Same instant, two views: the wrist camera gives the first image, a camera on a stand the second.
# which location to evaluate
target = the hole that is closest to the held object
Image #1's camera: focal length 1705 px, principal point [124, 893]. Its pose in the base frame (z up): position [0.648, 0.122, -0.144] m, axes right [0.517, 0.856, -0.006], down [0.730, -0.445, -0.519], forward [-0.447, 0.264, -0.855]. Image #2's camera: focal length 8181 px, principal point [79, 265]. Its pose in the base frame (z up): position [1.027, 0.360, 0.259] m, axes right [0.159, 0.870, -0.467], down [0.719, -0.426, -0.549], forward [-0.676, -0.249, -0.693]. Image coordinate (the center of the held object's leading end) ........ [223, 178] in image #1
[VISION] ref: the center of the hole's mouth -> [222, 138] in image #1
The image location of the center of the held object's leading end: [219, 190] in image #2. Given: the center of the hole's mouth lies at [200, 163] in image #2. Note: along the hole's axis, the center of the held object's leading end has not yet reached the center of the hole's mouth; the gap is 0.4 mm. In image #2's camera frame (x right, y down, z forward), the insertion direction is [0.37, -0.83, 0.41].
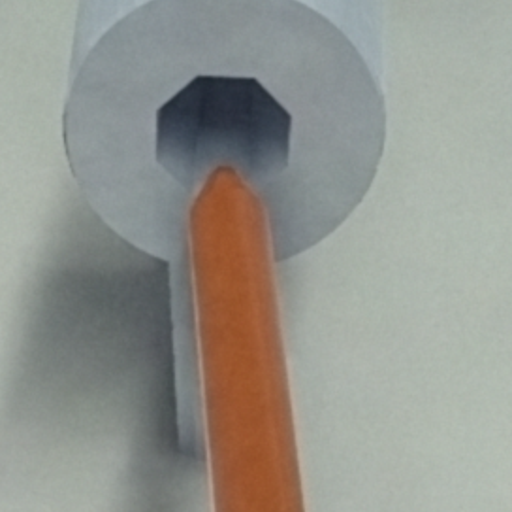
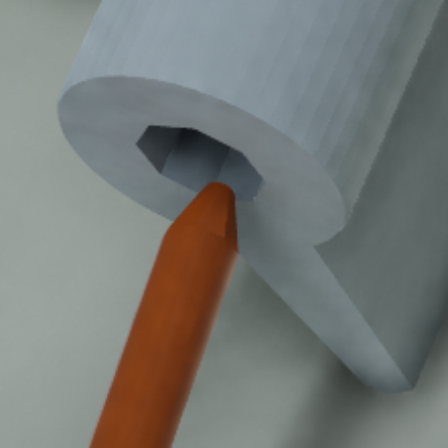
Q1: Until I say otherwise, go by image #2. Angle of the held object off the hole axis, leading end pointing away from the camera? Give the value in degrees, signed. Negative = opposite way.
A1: 5
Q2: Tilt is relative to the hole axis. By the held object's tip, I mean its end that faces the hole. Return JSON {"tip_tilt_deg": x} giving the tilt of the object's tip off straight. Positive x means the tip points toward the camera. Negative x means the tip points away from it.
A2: {"tip_tilt_deg": -5}
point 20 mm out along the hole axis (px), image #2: [115, 356]
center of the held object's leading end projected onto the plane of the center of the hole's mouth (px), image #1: [223, 175]
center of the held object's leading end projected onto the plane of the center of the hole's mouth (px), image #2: [221, 186]
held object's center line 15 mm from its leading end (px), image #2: [169, 332]
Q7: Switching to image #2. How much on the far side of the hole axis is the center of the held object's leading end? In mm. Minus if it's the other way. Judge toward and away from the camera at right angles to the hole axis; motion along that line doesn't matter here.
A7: 3
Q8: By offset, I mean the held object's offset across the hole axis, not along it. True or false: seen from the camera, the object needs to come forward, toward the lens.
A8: True
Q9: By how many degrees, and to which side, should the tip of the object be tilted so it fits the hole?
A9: 4° to the right
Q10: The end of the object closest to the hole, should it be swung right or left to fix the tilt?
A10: It should be swung right.
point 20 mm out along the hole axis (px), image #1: [212, 297]
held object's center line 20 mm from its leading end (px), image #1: [239, 333]
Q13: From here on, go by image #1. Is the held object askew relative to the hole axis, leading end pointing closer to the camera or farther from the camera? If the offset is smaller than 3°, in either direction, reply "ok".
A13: ok
